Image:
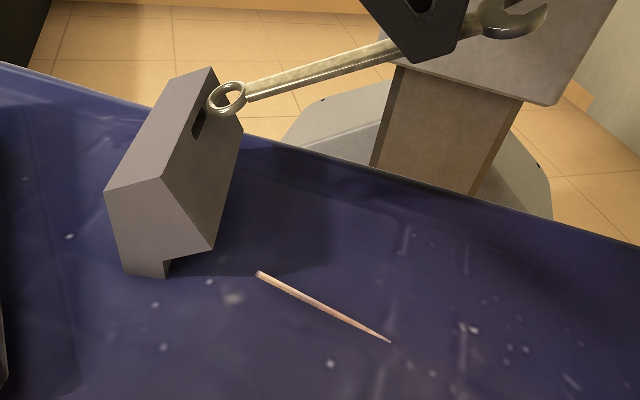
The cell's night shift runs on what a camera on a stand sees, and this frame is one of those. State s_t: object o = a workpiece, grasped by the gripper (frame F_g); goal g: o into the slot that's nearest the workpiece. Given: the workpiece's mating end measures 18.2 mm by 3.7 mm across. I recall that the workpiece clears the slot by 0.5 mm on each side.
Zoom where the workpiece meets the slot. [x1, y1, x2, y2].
[170, 10, 380, 220]
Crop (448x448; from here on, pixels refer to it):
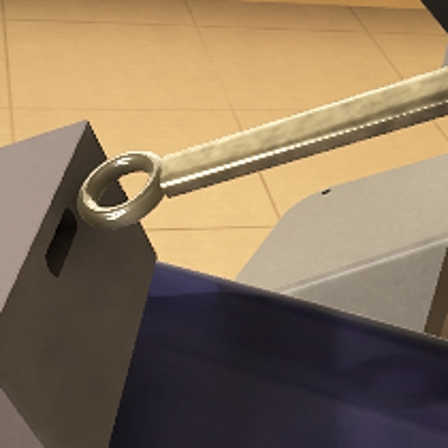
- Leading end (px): (78, 203)
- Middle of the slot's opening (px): (62, 241)
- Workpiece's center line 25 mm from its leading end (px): (203, 164)
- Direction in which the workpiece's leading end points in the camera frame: [-0.95, 0.22, 0.23]
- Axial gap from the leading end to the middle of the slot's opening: 2.3 mm
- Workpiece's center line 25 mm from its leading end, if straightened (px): (204, 164)
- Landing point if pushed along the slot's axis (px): (67, 206)
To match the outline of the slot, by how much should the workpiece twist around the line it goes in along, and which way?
Clockwise, 13°.
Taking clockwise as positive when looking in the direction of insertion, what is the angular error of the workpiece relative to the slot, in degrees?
-13°
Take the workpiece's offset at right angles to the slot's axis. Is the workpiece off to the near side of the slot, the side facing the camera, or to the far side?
far
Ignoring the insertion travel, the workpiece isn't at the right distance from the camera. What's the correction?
Bring it closer to the camera.
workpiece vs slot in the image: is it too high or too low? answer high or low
high
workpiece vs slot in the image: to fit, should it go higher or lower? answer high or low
low
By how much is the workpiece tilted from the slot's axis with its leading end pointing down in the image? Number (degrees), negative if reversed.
0
